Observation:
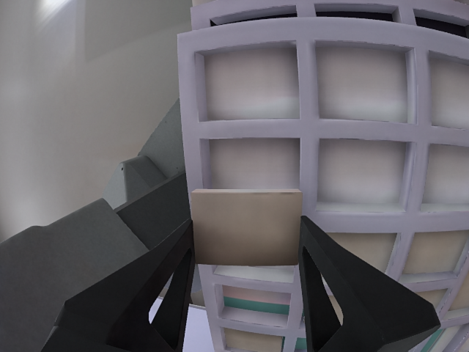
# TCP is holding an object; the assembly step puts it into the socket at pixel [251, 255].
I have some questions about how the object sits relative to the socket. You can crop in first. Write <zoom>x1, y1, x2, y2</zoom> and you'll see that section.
<zoom>180, 102, 430, 352</zoom>
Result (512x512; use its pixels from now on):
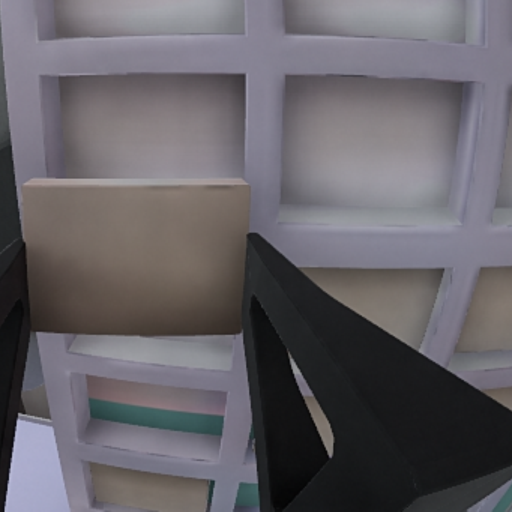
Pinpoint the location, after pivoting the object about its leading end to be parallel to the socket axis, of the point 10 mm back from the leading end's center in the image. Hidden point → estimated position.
(126, 271)
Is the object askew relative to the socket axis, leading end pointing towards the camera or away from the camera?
Away
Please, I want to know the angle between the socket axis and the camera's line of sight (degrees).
38
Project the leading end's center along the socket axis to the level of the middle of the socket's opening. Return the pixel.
(150, 223)
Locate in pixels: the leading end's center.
(136, 252)
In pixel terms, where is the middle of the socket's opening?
(145, 314)
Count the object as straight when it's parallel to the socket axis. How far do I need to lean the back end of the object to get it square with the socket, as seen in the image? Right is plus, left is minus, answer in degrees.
-8°
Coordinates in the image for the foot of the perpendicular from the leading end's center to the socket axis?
(131, 349)
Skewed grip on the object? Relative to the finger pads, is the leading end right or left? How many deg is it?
1° right
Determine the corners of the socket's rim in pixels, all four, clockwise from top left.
(54, 249), (240, 264), (230, 372), (67, 351)
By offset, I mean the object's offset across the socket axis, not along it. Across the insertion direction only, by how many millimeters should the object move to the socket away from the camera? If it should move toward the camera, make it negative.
+31 mm
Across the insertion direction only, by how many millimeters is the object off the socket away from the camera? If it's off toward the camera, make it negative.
-31 mm
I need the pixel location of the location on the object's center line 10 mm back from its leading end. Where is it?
(135, 265)
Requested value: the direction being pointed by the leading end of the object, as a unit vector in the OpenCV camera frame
[0.08, -0.10, 0.99]
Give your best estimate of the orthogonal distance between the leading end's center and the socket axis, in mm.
32
